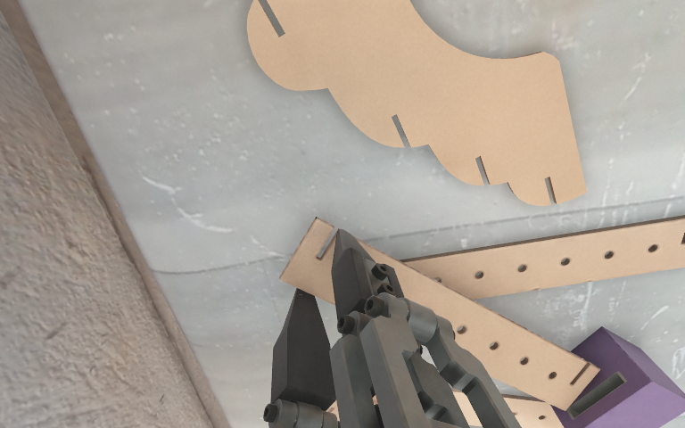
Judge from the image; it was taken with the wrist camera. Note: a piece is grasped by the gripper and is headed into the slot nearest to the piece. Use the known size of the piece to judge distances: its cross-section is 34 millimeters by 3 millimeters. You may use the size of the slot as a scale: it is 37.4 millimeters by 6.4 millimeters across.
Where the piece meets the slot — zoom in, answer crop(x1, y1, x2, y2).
crop(440, 198, 670, 428)
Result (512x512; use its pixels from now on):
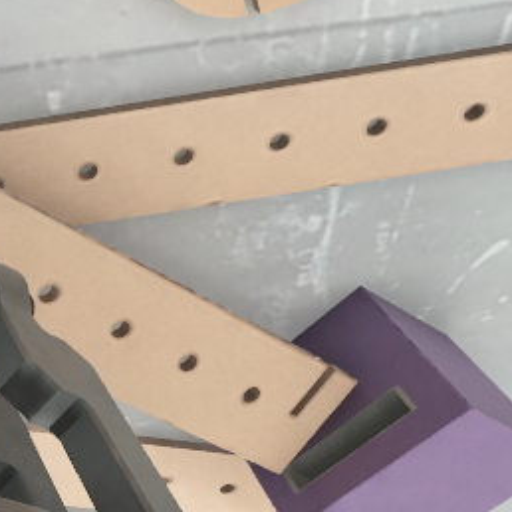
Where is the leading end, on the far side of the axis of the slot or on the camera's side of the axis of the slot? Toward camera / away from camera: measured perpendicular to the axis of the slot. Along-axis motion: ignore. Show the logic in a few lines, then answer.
Leading end at [314, 424], slot at [345, 440]
Gap along the axis ≈ 3.7 mm
Pushed straight in, it lands at [323, 428]
Its miss has a component of 25.2 px away from the camera
Scale that way ≈ 3.96 px/mm
Offset = 25.2 / 3.96 = 6.4 mm
Final answer: far side
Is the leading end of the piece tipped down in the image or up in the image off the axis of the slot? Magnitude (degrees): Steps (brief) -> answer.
Leading end at [314, 424]
50 mm back along its center line: [187, 361]
If it were straight, that would be at [186, 362]
The difference has a component of 1.5 px up in the image
At about 3.94 px/mm, that's 1.5 / 3.94 = 0.4 mm
Its tail end leans asin(0.4 / 50) = 0° that way
Final answer: 0°
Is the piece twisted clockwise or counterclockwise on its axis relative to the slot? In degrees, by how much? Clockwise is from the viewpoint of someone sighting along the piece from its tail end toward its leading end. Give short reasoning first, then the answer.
Across its leading end, its midline runs from [275, 470] to [353, 377]
Matched to the slot, that would run from [267, 459] to [364, 387]
So it's rolled about 12° counterclockwise
Final answer: 12° counterclockwise
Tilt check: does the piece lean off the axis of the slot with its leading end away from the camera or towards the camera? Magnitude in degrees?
0°
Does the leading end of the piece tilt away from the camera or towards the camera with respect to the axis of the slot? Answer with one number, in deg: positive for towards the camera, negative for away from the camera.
0
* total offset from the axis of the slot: 6.4 mm
